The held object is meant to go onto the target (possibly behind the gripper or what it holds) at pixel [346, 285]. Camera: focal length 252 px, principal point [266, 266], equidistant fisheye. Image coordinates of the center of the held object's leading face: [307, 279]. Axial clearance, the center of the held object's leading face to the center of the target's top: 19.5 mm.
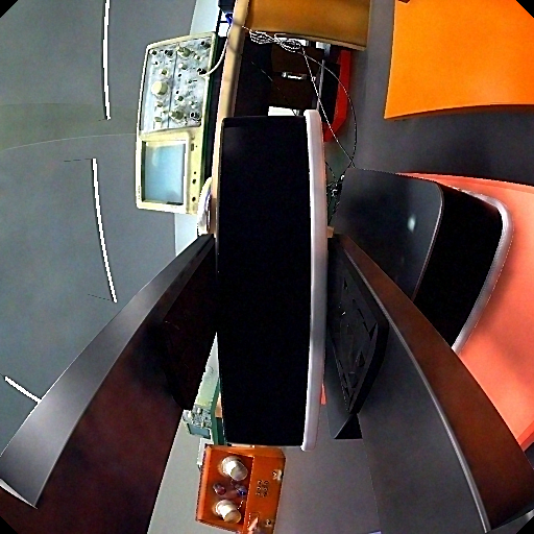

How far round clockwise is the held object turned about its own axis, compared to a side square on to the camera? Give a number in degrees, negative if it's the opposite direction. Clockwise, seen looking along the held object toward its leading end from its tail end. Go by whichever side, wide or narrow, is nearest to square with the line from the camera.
4

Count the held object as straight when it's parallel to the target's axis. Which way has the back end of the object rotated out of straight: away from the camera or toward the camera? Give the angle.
Away from the camera, 2°

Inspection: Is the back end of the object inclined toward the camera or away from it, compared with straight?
The back end is inclined 2° away from the camera.

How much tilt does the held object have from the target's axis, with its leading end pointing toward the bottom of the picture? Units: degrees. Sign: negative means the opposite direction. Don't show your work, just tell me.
-8

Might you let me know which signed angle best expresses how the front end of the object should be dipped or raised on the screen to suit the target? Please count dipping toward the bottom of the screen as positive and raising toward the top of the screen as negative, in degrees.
+8°

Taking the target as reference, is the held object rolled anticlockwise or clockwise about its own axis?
anticlockwise
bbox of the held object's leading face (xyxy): [296, 98, 323, 461]
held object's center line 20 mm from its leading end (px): [264, 279]
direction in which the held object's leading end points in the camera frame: [1.00, 0.00, -0.04]
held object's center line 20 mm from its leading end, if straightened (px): [264, 273]
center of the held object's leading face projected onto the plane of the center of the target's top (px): [346, 284]
